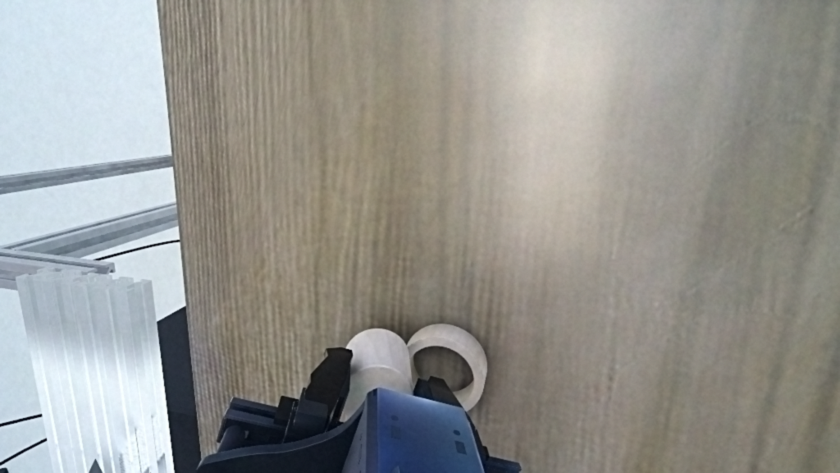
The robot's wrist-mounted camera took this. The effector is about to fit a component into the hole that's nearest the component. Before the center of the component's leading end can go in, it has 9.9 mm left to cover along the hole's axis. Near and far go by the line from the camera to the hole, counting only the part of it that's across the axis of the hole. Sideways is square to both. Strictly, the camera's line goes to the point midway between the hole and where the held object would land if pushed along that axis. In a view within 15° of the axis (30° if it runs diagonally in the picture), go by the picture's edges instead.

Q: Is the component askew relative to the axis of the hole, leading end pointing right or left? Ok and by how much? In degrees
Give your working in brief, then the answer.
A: Leading end at (376, 357)
20 mm back along its center line: (376, 383)
If it were straight, that would be at (360, 380)
The difference has a component of 15.0 px right
At about 2.45 px/mm, that's 15.0 / 2.45 = 6.1 mm
Its tail end leans asin(6.1 / 20) = 18° that way, so its leading end points left
Answer: 18 deg left
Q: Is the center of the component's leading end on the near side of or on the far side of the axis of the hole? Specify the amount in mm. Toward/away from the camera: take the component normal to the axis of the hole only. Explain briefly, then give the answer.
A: Leading end at (376, 357), hole at (439, 378)
Gap along the axis ≈ 9.9 mm
Pushed straight in, it lands at (383, 347)
Its miss has a component of 0.3 px to the near side
Scale that way ≈ 1.88 px/mm
Offset = 0.3 / 1.88 = 0.2 mm
Answer: 0.2 mm to the near side
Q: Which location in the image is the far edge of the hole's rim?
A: (424, 404)
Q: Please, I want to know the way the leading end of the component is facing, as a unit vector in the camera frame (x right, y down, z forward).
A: [-0.09, -0.29, 0.95]
